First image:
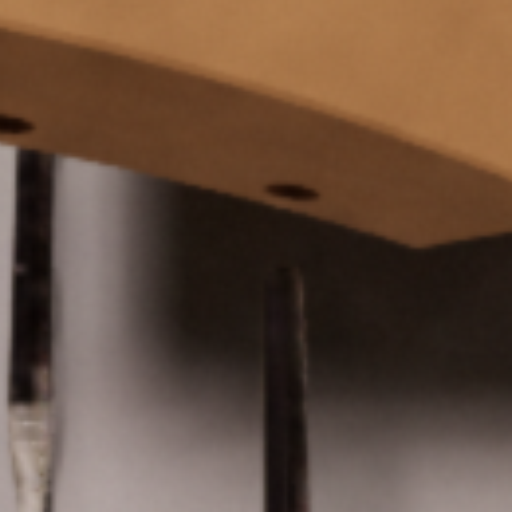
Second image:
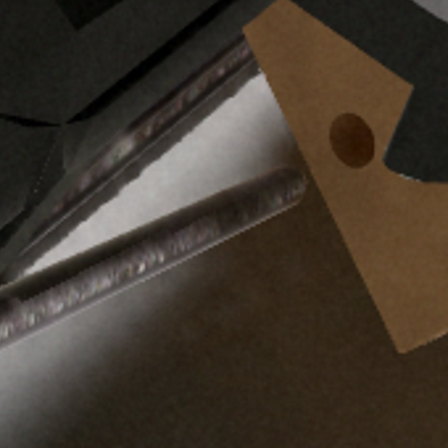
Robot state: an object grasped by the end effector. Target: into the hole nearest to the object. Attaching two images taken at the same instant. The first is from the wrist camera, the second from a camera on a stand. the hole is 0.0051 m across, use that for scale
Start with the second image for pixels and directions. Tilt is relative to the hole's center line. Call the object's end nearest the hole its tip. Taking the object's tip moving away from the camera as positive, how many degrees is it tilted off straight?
17°
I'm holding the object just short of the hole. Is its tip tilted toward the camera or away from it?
Away from the camera.
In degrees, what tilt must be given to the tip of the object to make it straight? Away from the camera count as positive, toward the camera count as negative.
-17°
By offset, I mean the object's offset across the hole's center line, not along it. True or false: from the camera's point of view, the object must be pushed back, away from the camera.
False
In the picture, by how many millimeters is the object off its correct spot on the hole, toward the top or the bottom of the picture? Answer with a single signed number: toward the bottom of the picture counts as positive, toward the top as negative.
+1.3 mm
